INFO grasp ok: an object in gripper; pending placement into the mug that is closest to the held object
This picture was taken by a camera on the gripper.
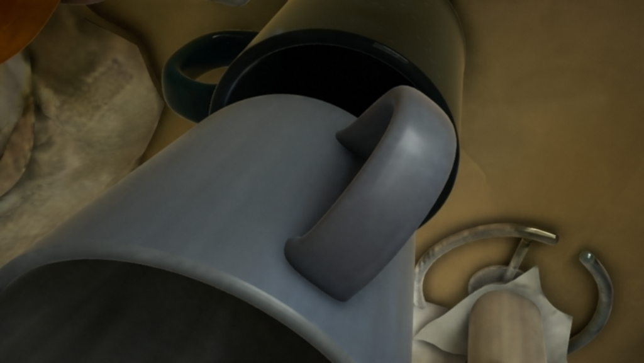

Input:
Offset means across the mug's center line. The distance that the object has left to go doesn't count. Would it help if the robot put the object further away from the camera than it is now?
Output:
Yes
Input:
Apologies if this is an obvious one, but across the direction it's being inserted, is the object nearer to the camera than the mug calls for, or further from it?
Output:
nearer
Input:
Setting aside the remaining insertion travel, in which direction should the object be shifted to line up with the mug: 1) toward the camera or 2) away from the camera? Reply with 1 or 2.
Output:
2
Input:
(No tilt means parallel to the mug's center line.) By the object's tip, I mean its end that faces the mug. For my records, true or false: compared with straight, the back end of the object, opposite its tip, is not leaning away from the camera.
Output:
True
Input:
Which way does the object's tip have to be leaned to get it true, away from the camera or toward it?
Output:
Toward
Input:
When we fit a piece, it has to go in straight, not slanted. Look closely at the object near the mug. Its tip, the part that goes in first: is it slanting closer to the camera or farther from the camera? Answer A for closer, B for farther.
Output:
B
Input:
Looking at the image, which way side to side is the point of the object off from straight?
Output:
Right
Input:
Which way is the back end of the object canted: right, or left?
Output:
It's canted left.
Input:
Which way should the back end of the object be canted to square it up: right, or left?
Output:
It should be canted right.
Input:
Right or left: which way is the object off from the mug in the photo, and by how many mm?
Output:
Left, 3.8 mm
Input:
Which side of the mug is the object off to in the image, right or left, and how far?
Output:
Left, 3.8 mm
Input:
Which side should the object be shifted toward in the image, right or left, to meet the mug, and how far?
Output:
Right, 3.8 mm
